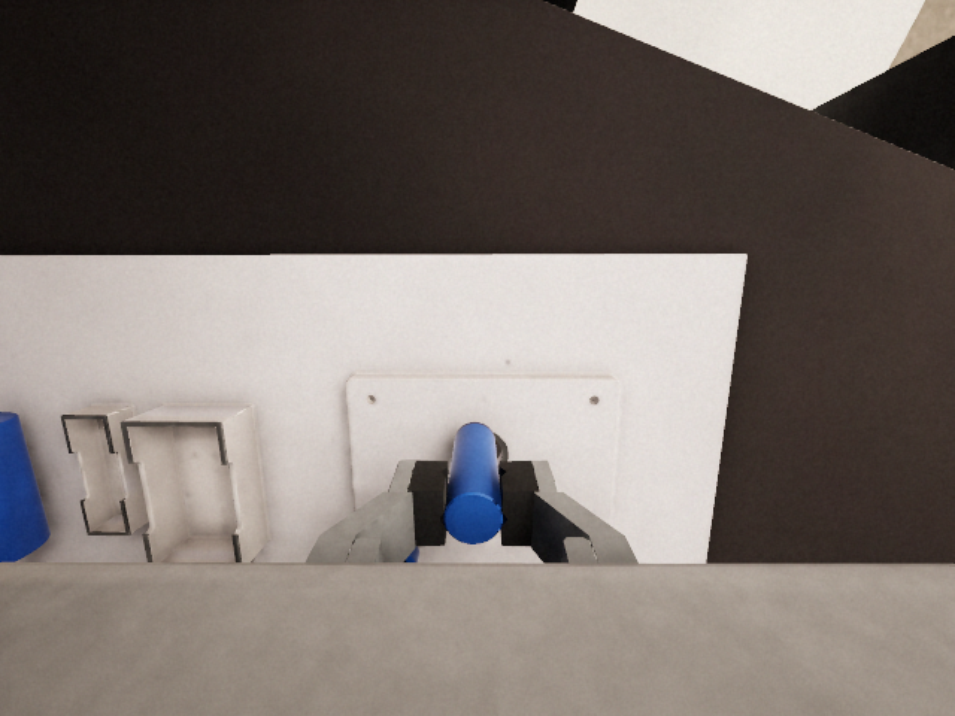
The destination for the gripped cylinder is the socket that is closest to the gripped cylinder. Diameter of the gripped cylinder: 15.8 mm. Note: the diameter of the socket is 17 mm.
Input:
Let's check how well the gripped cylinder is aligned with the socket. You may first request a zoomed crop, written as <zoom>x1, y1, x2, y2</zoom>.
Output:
<zoom>390, 320, 590, 520</zoom>
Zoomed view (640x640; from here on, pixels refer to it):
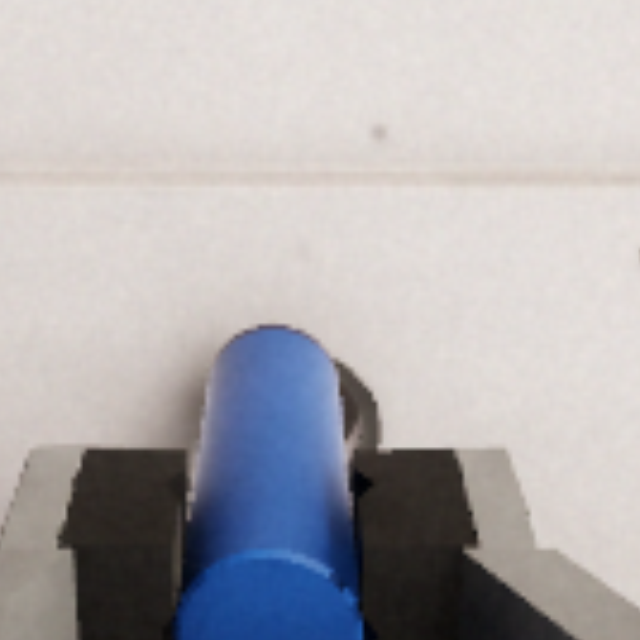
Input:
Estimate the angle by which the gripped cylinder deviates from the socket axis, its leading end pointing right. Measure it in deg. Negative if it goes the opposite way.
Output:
-0.8
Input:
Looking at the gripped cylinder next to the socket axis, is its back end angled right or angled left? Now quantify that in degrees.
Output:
right, 0.8°
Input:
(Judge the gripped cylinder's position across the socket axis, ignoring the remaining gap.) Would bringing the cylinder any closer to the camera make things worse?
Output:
Yes
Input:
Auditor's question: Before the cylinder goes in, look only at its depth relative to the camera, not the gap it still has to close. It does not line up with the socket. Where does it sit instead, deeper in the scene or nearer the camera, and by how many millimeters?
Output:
Nearer the camera, 9.6 mm
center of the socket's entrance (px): [295, 428]
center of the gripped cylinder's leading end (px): [273, 382]
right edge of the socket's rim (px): [362, 430]
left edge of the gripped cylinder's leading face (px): [208, 381]
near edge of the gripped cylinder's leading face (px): [274, 322]
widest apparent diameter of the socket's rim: 132 px
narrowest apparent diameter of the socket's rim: 122 px
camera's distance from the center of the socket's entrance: 16.4 cm
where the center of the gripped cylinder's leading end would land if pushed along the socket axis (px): [274, 358]
